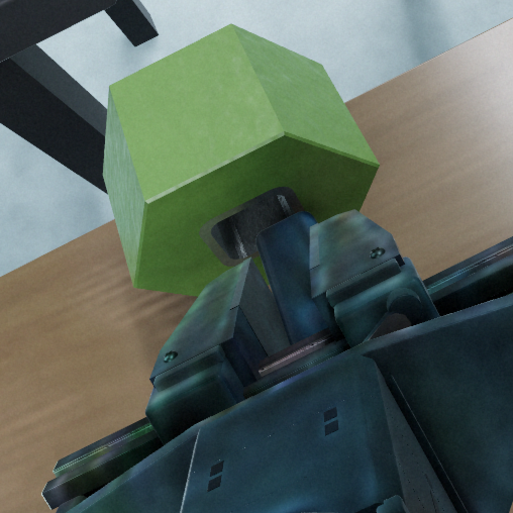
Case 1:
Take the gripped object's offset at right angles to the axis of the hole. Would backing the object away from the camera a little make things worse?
Yes

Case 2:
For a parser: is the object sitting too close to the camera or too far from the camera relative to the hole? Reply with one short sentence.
It is too far from the camera.

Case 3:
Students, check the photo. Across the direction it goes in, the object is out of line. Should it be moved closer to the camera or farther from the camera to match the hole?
Closer

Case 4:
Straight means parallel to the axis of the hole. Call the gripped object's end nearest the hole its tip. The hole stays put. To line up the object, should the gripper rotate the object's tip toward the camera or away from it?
Rotate the tip 6° toward the camera.

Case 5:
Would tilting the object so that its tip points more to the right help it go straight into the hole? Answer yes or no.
no

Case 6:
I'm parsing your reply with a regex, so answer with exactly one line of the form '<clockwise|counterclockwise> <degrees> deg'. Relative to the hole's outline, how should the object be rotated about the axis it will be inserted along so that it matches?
clockwise 3 deg

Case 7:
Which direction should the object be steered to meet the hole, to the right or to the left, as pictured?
It should be steered to the left.

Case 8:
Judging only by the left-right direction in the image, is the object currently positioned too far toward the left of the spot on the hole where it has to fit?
No
